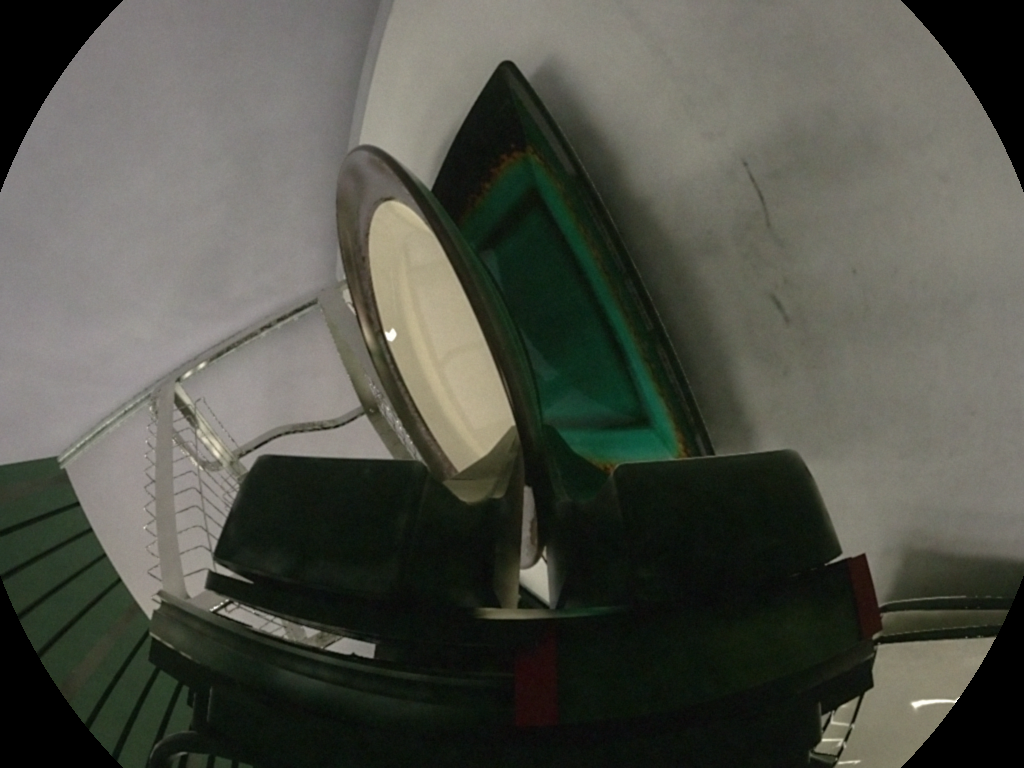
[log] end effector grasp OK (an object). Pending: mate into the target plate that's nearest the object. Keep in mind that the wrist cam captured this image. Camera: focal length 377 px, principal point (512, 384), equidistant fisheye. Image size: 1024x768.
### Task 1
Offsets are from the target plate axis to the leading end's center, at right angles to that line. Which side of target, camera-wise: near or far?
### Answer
Far.
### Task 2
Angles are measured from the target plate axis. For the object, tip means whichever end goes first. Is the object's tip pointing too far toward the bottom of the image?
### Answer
Yes
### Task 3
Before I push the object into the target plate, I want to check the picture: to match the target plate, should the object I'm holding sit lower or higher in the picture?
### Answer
lower
